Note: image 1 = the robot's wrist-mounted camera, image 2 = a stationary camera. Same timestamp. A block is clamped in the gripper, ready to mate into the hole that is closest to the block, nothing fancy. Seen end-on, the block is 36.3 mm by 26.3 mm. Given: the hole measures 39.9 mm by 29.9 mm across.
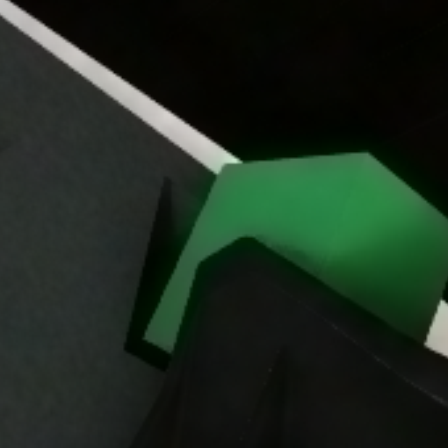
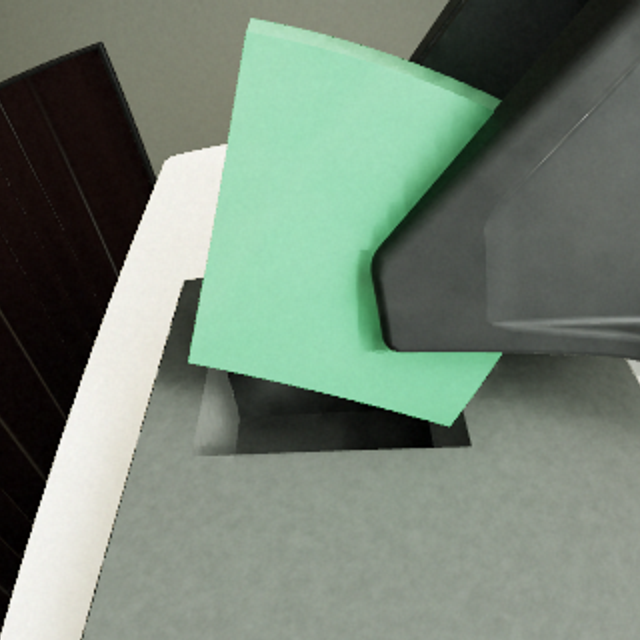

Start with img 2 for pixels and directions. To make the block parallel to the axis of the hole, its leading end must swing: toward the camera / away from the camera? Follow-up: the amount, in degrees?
1° toward
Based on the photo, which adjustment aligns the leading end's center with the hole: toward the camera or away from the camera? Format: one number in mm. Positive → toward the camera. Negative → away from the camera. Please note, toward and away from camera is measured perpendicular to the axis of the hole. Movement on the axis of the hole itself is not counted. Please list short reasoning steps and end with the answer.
Img 2: leading end at x=323, y=330, hole at x=327, y=377
Img 1: leading end at x=234, y=280, hole at x=202, y=292
Let g be the gap along the axis, d the offset away from img 2's camera, and s the offset to the right in img 2
s ≈ 0.2 mm
In img 2 it looks 6.8 mm out along the axis: 0.74 g + 0.67 d = 6.8
In img 1 it looks 0.3 mm across the axis (down is positive): 0.68 d + 0.73 s = 0.3
Solving: g = 9.0 mm, d = 0.2 mm
=> +0.2
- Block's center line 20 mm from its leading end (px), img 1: x=302, y=287
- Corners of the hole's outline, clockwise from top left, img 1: x=164, y=175, x=265, y=246, x=241, y=414, x=123, y=350
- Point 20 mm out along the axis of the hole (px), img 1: x=276, y=260
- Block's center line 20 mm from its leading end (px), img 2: x=369, y=209
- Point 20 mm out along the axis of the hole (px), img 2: x=313, y=264
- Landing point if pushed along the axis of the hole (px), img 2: x=328, y=375
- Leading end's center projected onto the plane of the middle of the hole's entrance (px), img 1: x=203, y=293
